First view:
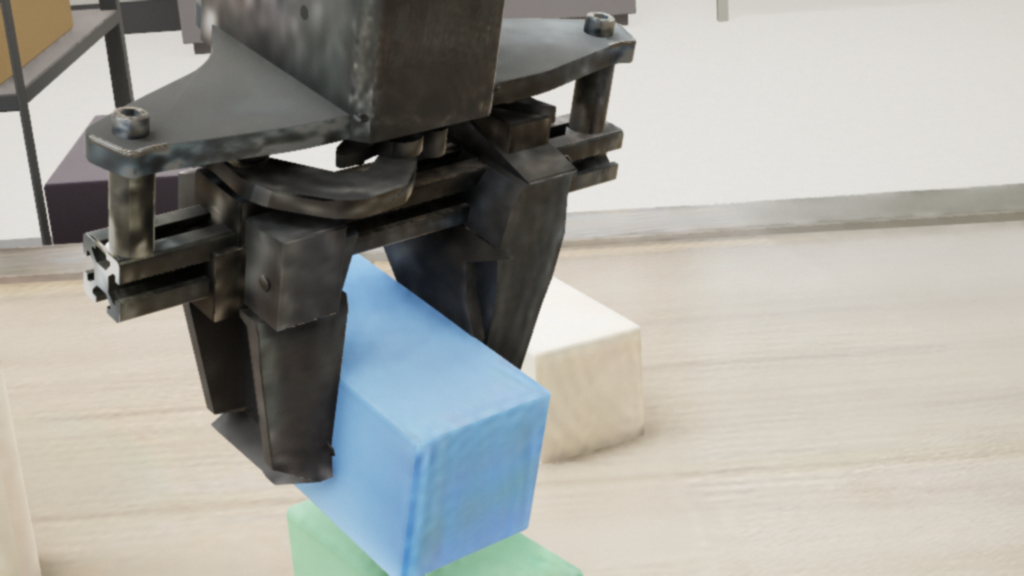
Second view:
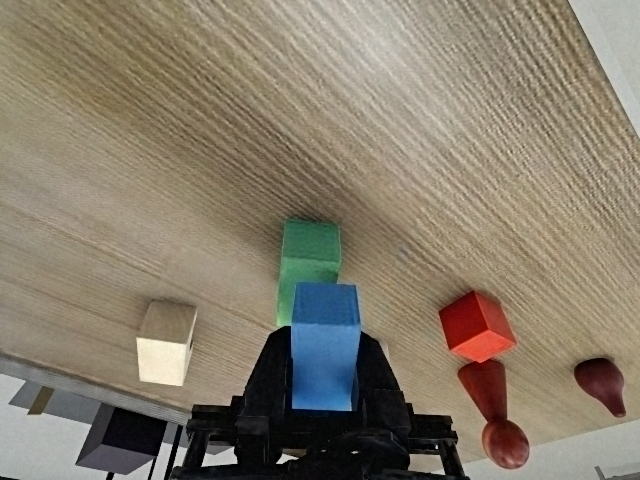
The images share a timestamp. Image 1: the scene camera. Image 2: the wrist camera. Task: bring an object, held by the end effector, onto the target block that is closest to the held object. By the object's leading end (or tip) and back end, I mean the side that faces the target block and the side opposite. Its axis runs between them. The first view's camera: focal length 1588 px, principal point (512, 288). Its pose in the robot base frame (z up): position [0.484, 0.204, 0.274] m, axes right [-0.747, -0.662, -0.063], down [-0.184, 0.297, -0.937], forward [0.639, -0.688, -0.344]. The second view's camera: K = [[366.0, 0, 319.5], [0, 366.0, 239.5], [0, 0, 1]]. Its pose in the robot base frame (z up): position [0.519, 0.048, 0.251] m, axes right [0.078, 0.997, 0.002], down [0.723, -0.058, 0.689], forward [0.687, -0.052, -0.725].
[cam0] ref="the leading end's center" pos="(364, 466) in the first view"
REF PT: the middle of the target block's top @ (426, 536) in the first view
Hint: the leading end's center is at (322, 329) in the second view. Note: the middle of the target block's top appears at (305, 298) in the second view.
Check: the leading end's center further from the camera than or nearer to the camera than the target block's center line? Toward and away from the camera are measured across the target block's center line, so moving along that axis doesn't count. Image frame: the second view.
Further
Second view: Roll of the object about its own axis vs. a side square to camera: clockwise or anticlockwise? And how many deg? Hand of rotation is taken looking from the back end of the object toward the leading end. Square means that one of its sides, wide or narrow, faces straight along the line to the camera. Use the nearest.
Clockwise, 3 degrees
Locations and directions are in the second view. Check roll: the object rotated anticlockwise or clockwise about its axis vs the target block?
Anticlockwise
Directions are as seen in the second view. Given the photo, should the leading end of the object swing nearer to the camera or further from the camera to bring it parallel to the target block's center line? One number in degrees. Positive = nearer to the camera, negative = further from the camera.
+15
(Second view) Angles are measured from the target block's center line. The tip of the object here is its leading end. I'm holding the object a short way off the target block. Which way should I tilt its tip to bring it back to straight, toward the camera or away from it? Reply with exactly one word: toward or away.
toward
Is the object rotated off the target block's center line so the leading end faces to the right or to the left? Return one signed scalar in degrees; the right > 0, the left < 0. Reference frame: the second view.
+1
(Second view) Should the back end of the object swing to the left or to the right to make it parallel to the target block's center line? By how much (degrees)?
Right, 1 degree
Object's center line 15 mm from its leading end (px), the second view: (322, 352)
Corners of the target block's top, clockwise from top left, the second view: (281, 258), (342, 264), (324, 330), (273, 326)
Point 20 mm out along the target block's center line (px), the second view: (304, 331)
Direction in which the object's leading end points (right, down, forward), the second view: [0.01, -0.48, 0.88]
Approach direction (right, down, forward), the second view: [0.00, -0.69, 0.73]
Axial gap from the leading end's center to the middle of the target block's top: 16.4 mm
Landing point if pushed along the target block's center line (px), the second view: (322, 303)
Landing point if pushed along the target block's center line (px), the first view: (373, 547)
